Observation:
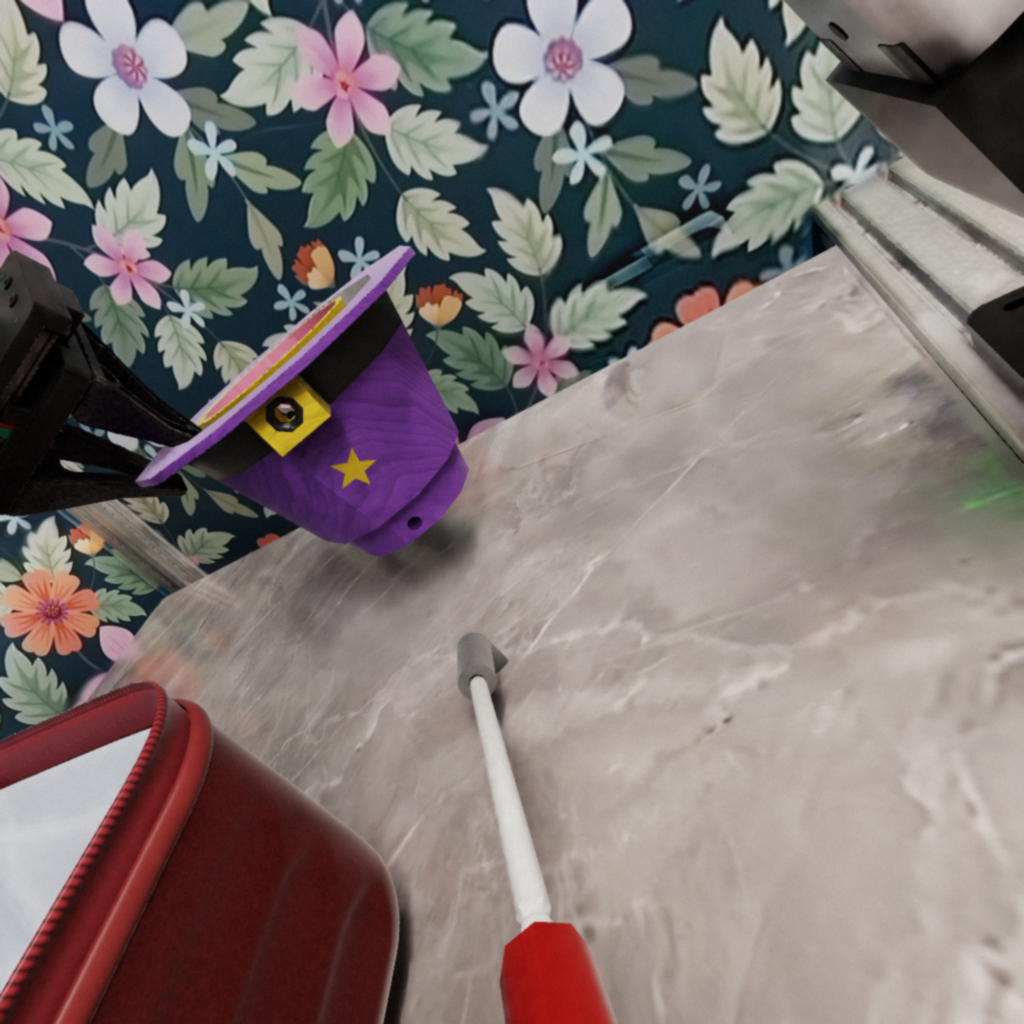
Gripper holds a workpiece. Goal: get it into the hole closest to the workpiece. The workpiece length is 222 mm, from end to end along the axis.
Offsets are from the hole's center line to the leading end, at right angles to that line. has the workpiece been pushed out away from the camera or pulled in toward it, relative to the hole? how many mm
pulled in toward the camera, 2.6 mm

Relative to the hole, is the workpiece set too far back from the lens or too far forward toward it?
Too far forward toward the lens, 2.6 mm.

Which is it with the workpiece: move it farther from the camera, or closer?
Move it farther from the camera, 2.6 mm.

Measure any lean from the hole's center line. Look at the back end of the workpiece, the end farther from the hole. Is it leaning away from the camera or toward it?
Toward it

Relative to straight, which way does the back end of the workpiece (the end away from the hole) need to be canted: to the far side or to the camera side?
Far side

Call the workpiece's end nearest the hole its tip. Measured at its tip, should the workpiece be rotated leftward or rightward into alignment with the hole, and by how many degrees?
Rightward, 3°
